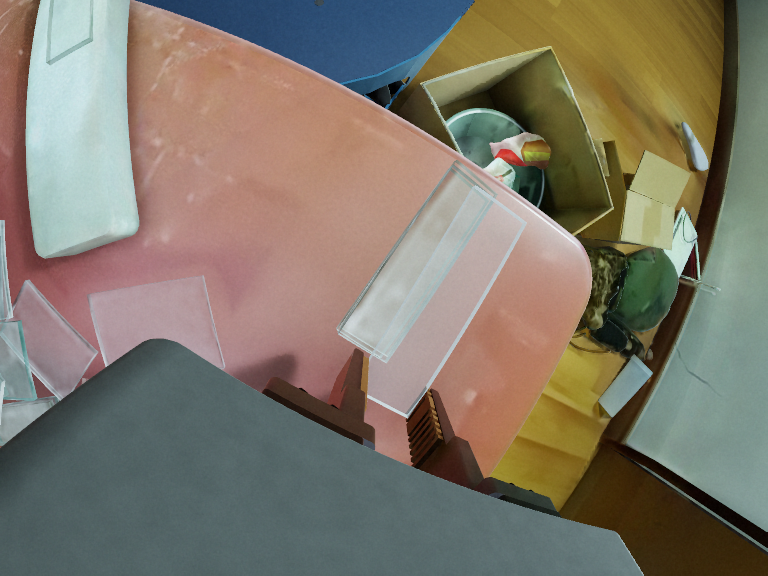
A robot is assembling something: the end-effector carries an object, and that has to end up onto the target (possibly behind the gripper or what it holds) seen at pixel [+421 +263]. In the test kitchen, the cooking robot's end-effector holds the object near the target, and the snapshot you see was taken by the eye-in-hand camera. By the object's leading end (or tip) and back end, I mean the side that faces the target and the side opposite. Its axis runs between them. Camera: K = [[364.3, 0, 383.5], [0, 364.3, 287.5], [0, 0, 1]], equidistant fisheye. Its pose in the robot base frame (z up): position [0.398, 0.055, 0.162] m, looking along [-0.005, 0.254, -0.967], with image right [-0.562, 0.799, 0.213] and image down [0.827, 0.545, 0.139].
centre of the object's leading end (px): (441, 303)
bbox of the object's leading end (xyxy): [351, 186, 522, 414]
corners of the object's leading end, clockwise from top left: (472, 186), (522, 223), (406, 414), (351, 385)
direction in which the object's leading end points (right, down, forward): [-0.11, -0.09, 0.99]
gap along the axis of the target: 15 mm
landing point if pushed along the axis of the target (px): (428, 297)

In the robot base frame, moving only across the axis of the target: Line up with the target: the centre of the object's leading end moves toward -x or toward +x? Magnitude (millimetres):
-x, 10 mm

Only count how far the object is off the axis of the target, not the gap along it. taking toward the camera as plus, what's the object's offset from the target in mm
-9 mm

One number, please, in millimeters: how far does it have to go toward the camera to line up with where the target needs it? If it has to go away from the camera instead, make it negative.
+9 mm

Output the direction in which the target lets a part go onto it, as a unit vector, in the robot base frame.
[0.00, 0.00, -1.00]

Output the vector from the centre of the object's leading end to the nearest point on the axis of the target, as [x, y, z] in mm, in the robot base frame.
[-10.2, -11.4, 0.0]

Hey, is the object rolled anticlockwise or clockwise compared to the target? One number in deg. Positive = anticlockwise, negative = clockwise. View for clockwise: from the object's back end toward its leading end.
3.0

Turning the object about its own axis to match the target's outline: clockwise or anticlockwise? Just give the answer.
clockwise

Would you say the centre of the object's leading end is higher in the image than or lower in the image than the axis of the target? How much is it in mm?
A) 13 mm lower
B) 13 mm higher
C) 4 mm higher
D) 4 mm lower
A

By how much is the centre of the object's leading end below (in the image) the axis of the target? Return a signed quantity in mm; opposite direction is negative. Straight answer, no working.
13

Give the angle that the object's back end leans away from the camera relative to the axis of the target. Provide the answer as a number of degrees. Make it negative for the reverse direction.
-6.8

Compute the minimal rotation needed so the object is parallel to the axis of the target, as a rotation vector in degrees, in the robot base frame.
[-7, -1, 0]

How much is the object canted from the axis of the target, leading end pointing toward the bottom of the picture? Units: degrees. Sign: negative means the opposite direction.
0.8

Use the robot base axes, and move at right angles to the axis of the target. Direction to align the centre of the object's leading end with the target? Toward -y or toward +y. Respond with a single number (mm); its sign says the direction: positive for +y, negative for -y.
-11
